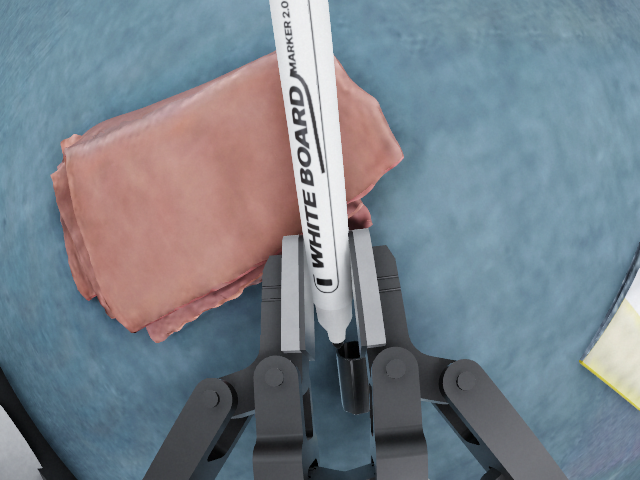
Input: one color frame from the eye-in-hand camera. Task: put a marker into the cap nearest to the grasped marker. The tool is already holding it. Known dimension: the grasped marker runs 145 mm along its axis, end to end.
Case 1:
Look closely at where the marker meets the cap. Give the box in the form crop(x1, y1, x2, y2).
crop(270, 290, 380, 400)
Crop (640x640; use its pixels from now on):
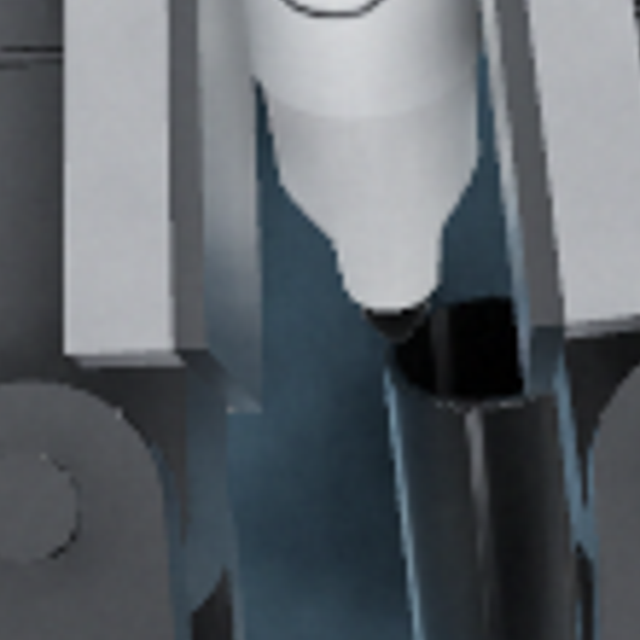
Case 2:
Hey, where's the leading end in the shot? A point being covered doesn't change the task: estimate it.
[397, 335]
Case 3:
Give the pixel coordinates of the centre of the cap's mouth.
[486, 347]
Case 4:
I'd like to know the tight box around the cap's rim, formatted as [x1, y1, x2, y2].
[395, 298, 577, 399]
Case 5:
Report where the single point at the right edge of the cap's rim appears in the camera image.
[578, 335]
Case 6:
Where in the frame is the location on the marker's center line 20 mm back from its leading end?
[374, 121]
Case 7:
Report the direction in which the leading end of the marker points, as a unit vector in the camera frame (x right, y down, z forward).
[0.11, 0.88, 0.46]
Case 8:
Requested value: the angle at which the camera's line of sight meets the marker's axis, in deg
43°
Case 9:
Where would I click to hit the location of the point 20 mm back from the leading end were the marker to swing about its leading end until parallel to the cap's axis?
[366, 79]
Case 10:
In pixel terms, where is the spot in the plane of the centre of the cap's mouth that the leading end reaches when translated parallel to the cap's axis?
[401, 371]
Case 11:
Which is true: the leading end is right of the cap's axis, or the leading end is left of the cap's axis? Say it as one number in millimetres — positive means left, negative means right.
6
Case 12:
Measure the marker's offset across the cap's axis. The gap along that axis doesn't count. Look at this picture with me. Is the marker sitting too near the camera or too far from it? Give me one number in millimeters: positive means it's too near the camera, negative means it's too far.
+2 mm
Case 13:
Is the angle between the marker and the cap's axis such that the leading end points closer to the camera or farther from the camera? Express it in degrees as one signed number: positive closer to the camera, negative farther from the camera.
-14
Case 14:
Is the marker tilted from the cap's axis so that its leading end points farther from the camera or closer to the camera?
Farther
